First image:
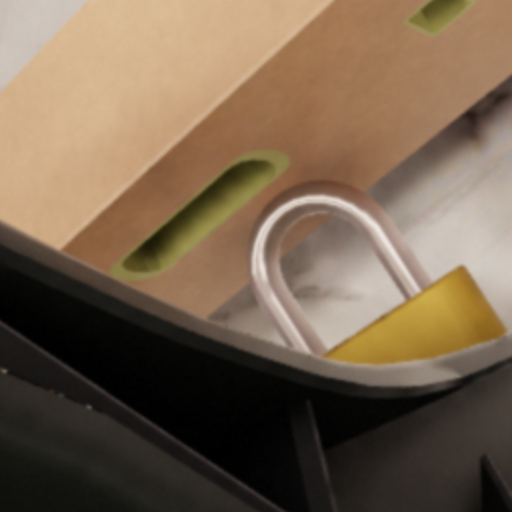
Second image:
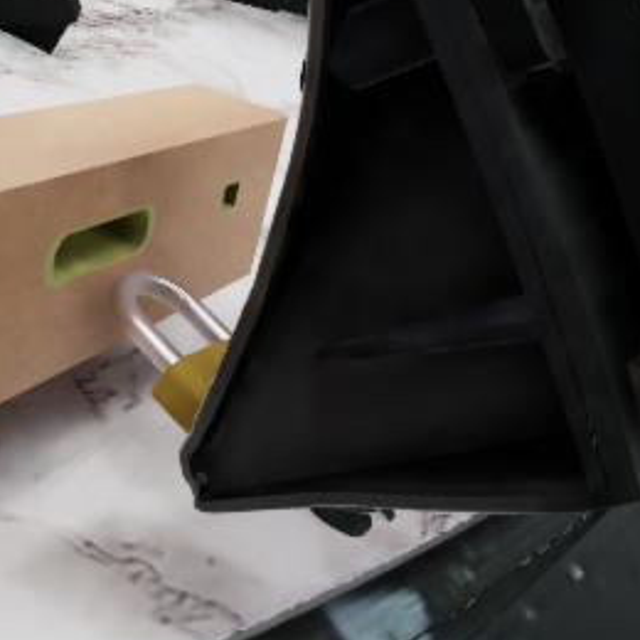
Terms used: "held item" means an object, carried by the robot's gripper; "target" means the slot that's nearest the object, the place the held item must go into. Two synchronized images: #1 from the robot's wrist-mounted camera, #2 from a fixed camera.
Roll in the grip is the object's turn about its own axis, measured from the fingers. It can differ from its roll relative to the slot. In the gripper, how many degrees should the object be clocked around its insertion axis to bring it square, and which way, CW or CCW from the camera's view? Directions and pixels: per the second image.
9° CCW
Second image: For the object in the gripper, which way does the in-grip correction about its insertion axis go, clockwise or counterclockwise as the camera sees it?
counterclockwise
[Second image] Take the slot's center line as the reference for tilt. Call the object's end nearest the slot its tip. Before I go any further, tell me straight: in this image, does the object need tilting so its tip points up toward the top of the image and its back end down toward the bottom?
No
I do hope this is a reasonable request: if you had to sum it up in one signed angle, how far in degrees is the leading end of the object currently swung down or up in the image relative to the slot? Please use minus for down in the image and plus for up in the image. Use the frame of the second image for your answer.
+19°
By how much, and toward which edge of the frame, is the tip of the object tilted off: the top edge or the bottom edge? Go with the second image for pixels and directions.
19° toward the top edge
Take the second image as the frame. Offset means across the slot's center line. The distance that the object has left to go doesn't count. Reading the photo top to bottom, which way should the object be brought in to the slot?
Toward the top
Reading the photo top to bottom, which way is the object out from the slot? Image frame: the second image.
Toward the bottom
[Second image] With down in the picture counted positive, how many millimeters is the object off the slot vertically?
3.6 mm
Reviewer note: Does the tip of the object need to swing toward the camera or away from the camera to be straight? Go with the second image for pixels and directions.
The tip needs to swing 8° away from the camera.
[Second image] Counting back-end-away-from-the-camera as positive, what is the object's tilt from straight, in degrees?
8 degrees
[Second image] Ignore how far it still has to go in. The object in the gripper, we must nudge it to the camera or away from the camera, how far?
To the camera, 12.2 mm.
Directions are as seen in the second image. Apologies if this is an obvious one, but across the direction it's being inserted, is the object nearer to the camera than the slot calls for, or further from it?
further
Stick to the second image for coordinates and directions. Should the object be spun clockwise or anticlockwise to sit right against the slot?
anticlockwise
